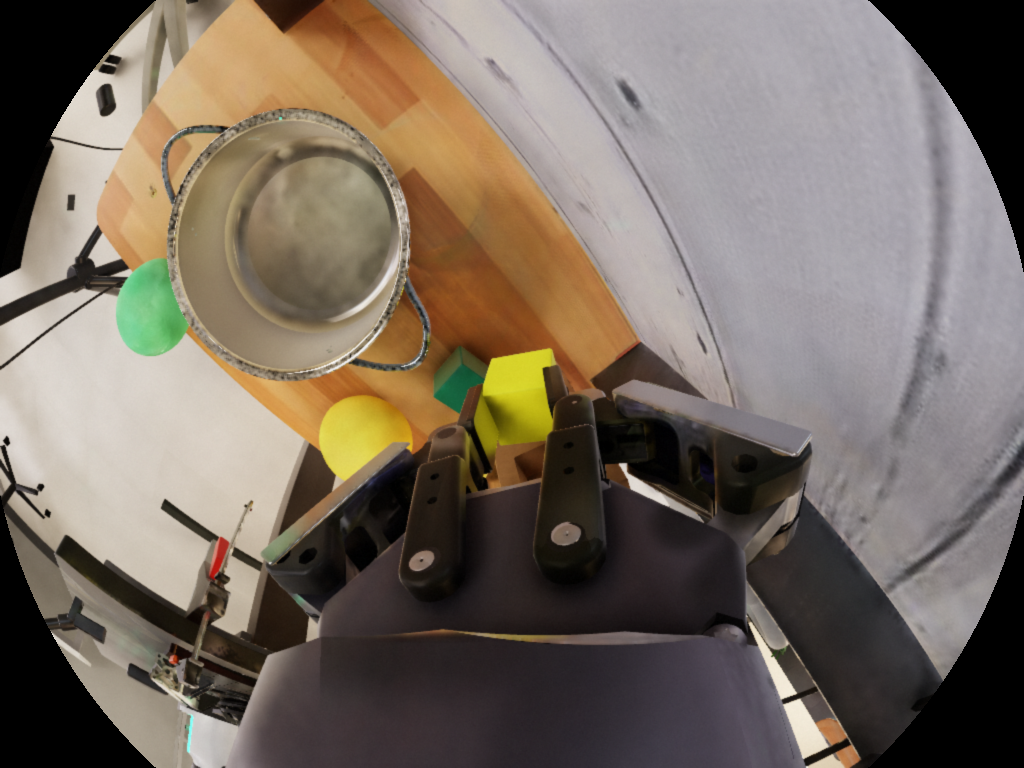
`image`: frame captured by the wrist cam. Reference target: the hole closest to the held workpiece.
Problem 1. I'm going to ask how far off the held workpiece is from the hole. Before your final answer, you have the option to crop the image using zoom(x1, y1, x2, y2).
zoom(490, 350, 690, 550)
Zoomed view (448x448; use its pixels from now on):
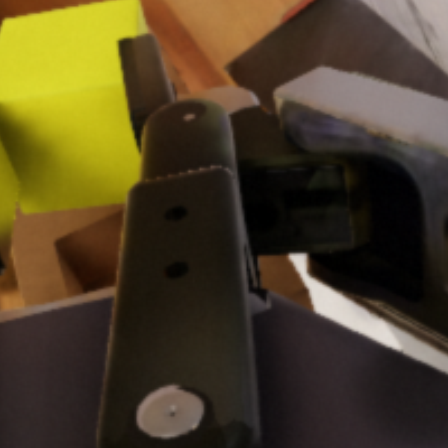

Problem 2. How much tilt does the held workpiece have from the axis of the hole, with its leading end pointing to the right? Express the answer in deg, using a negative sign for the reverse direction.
-7

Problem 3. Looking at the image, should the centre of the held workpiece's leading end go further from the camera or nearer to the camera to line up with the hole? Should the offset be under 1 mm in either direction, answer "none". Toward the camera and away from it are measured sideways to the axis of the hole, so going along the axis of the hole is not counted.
Nearer

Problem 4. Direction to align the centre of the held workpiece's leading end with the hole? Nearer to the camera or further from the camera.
Nearer

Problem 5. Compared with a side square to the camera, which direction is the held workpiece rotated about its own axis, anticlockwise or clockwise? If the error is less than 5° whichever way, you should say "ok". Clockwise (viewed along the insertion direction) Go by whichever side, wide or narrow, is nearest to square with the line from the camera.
Clockwise

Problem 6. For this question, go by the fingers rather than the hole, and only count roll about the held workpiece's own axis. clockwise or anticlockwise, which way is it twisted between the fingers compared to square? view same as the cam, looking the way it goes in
clockwise

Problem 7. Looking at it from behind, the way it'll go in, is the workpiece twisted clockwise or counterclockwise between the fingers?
clockwise

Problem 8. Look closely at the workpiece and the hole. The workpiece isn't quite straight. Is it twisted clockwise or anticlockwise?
clockwise

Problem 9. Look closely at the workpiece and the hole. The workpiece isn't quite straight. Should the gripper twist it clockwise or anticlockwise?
anticlockwise
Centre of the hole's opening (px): (142, 261)
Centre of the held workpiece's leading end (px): (97, 159)
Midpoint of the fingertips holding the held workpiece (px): (67, 111)
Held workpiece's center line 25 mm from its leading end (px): (66, 63)
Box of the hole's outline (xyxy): [53, 176, 247, 355]
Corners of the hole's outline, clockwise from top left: (53, 240), (192, 176), (247, 282), (84, 355)
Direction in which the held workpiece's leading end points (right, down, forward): [0.27, 0.79, 0.55]
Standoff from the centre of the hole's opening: 18.5 mm
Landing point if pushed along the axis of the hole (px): (127, 216)
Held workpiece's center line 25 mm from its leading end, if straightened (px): (50, 68)
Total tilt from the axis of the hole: 7°
